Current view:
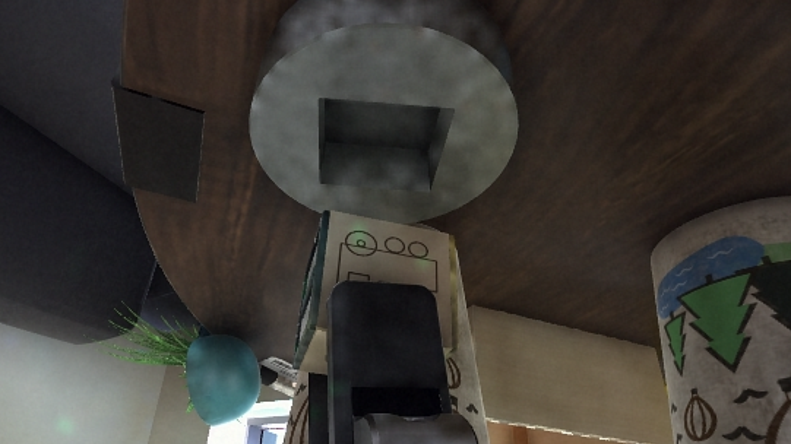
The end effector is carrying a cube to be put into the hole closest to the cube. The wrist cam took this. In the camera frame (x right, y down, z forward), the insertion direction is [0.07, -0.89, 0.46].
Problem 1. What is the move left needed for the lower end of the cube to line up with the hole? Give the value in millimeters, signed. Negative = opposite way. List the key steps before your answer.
Leading end at (373, 253), hole at (380, 150)
Gap along the axis ≈ 31.8 mm
Pushed straight in, it lands at (378, 158)
Its miss has a component of 1.3 px left
Scale that way ≈ 3.54 px/mm
Offset = 1.3 / 3.54 = 0.4 mm
So: -0.4

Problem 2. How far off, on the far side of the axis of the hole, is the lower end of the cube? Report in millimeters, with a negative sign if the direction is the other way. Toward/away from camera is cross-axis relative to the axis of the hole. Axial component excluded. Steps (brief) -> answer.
Leading end at (373, 253), hole at (380, 150)
Gap along the axis ≈ 31.8 mm
Pushed straight in, it lands at (378, 158)
Its miss has a component of 8.6 px away from the camera
Scale that way ≈ 2.54 px/mm
Offset = 8.6 / 2.54 = 3.4 mm
So: 3.4

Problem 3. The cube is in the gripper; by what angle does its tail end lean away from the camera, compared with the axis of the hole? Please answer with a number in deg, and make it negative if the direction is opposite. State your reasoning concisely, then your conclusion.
If it were straight, the cube would be seen about 58° from end-on
It's seen about 57° from end-on
Its tail end leans 58 - 57 = 1° toward the camera, so its leading end points away from the camera
So: -1

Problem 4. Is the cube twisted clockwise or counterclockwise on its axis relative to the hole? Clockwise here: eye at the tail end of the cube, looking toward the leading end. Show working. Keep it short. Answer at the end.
Across its leading end, its midline runs from (313, 242) to (431, 264)
Matched to the hole, that would run from (312, 247) to (435, 258)
So it's rolled about 10° clockwise
So: clockwise

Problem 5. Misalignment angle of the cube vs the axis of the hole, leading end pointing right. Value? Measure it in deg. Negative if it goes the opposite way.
1

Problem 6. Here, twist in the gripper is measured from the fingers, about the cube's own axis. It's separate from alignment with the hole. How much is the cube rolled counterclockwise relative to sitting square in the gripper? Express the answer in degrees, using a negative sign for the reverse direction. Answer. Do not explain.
0
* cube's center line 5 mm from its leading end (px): (372, 270)
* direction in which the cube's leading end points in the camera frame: [0.08, -0.88, 0.47]
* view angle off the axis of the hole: 46 degrees
